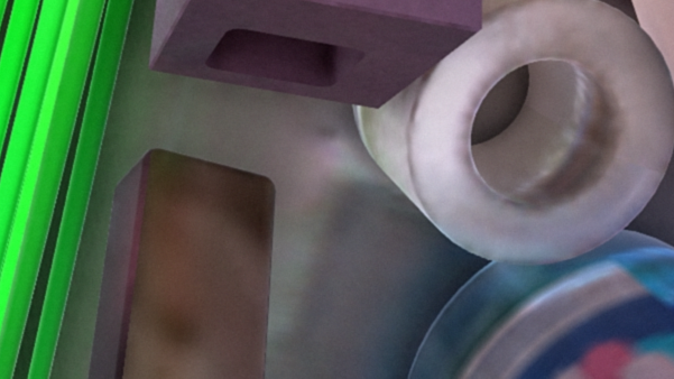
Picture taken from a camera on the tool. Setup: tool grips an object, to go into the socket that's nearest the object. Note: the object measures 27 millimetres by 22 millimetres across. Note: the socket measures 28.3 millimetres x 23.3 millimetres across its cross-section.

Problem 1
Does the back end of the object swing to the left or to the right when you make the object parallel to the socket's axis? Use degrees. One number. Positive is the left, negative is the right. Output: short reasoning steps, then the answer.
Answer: Leading end at (194,177)
30 mm back along its center line: (179,328)
If it were straight, that would be at (179,334)
The difference has a component of 0.6 px to the right
At about 5.46 px/mm, that's 0.6 / 5.46 = 0.1 mm
Its back end leans asin(0.1 / 30) = 0° that way
=> 0
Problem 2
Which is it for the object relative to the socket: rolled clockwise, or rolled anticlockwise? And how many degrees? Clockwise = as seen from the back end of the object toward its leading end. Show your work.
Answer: Across its leading end, its midline runs from (132,161) to (255,192)
Matched to the socket, that would run from (129,165) to (258,189)
So it's rolled about 8° clockwise
=> 8 deg clockwise
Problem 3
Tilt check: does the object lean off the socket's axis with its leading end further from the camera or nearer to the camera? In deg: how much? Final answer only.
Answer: 9 deg further
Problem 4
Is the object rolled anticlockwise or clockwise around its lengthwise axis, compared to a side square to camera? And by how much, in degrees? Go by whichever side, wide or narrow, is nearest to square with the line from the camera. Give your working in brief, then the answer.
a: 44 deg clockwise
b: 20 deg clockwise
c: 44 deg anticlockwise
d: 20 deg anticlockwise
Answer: Across its leading end, its midline runs from (132,161) to (255,192)
Square to the camera, that would run from (128,170) to (261,184)
So it's rolled about 20° clockwise
=> b
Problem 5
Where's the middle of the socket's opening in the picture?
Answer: (282,59)
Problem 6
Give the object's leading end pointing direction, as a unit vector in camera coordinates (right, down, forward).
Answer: [0.10, -0.86, 0.50]
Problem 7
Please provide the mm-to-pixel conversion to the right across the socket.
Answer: 5.0
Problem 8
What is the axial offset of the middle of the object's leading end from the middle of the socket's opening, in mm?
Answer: 25.8
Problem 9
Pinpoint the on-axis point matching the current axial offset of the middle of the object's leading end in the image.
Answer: (274,183)
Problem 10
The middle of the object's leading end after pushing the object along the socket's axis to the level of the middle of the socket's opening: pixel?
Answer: (206,54)
